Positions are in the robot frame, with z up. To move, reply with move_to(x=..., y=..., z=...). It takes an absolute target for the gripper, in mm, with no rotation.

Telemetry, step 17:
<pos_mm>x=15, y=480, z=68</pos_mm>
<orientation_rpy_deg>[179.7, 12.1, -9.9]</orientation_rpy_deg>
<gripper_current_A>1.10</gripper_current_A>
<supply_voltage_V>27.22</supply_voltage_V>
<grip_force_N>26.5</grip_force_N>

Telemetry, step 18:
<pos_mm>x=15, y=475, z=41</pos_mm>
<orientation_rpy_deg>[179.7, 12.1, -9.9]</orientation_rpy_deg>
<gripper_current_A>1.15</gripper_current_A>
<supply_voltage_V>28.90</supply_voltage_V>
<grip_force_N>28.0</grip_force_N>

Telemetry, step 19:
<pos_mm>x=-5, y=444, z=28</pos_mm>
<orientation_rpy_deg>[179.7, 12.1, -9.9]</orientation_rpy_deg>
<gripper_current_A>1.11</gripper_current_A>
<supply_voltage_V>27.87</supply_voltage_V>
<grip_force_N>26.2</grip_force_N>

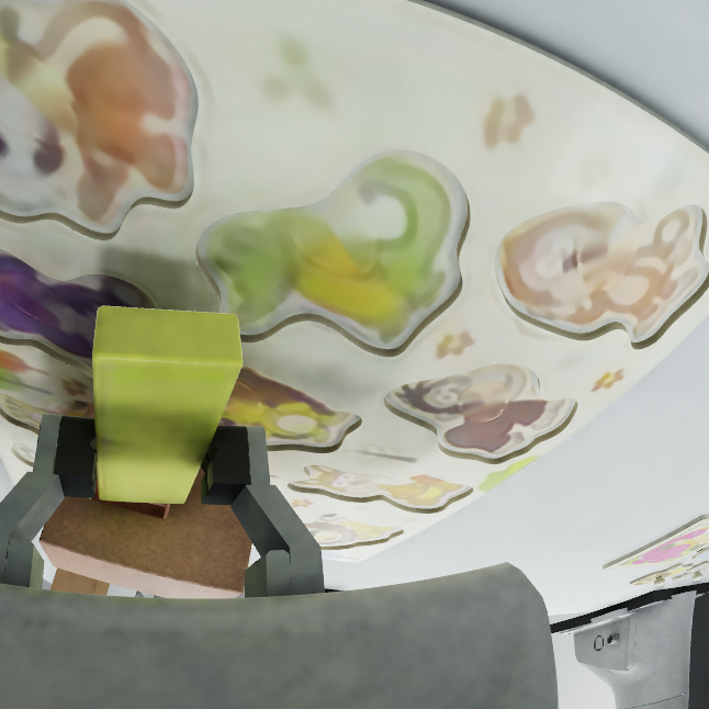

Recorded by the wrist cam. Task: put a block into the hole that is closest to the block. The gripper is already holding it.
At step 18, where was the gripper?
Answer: x=15, y=475, z=41
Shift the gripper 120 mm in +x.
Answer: move_to(x=115, y=444, z=28)
